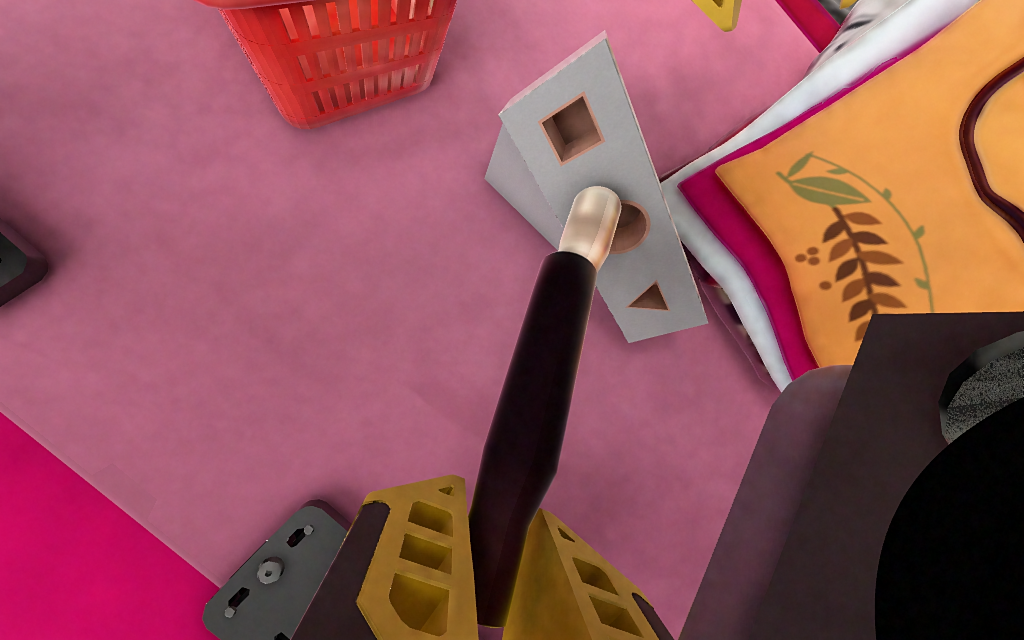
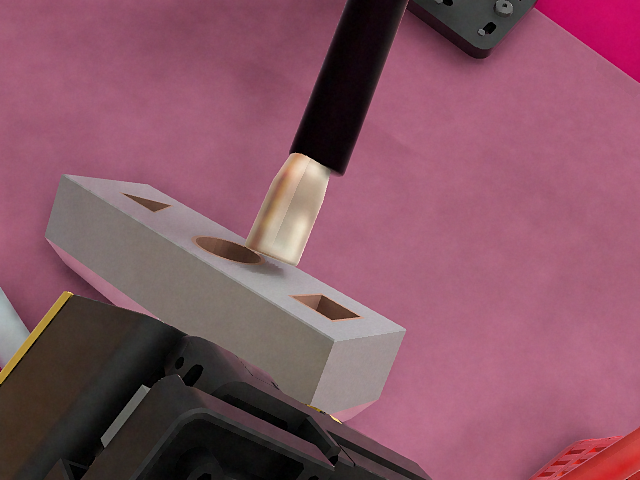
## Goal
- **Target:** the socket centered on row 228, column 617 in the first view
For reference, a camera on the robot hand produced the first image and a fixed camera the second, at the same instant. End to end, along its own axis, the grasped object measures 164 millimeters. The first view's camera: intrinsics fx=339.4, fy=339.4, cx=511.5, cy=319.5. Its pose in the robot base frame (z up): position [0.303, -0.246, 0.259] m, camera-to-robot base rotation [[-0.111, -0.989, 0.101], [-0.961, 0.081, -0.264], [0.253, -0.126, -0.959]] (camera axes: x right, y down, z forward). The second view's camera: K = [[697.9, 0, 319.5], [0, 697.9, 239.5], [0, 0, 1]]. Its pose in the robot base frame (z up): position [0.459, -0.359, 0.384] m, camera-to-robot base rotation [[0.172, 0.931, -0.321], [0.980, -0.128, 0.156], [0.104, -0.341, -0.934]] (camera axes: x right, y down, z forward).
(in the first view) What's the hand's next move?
Tilt the grasped object's tail end 9.0° right and 10.9° to the near side, pivoting on its leading end. Move the grasped object 9.6 mm right and 17.0 mm to the far side. Then slide it straight in.
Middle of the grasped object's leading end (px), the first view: (597, 205)
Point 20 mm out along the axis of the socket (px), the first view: (618, 249)
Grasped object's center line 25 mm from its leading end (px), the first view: (588, 240)
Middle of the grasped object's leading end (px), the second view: (269, 257)
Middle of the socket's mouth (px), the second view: (229, 249)
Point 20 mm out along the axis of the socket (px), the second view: (243, 205)
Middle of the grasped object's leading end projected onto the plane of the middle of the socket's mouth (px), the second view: (266, 268)
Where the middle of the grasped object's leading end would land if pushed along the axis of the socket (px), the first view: (597, 200)

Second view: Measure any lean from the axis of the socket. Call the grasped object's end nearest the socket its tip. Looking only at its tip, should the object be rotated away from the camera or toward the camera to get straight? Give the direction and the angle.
Away from the camera, 13.9°

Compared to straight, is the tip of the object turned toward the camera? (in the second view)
Yes
